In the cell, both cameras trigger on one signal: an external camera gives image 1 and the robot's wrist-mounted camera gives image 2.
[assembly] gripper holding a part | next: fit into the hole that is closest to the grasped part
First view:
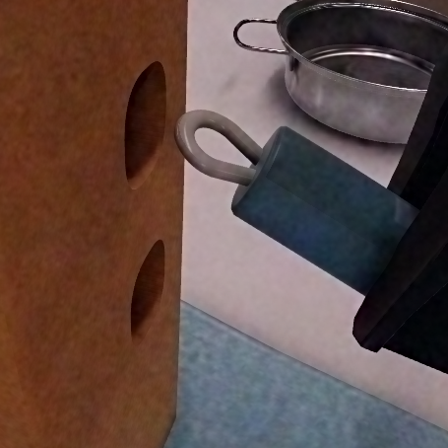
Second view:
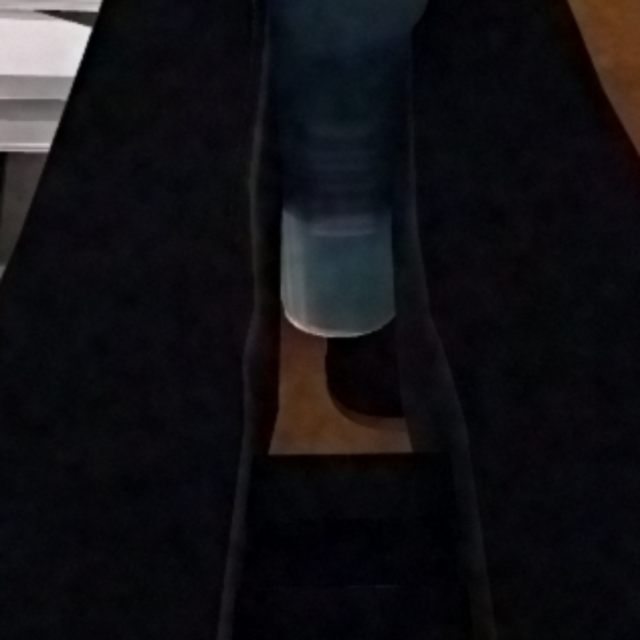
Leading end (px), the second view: (340, 332)
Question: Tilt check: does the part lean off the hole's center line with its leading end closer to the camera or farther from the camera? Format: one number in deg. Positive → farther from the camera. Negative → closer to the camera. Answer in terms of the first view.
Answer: -15
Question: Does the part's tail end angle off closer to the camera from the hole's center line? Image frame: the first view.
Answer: No
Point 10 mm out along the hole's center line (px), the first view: (220, 136)
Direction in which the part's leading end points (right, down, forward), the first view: [-0.86, -0.51, -0.04]
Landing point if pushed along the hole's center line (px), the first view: (162, 118)
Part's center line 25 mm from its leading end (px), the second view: (340, 210)
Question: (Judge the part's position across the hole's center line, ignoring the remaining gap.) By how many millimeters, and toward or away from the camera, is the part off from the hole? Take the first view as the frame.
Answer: 6 mm away from the camera.
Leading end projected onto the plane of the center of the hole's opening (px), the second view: (340, 332)
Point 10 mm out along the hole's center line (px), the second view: (397, 355)
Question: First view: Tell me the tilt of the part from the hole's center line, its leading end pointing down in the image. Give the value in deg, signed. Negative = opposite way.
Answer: -22
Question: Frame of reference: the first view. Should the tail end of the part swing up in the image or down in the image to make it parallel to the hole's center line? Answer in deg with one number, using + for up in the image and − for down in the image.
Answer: +22
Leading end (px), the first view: (177, 120)
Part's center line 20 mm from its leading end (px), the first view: (296, 194)
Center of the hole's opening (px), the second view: (392, 354)
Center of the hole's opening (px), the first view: (147, 124)
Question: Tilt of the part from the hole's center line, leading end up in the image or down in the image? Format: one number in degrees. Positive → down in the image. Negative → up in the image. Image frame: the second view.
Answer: +26
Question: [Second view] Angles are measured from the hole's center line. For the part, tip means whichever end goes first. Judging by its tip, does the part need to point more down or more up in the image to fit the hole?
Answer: up
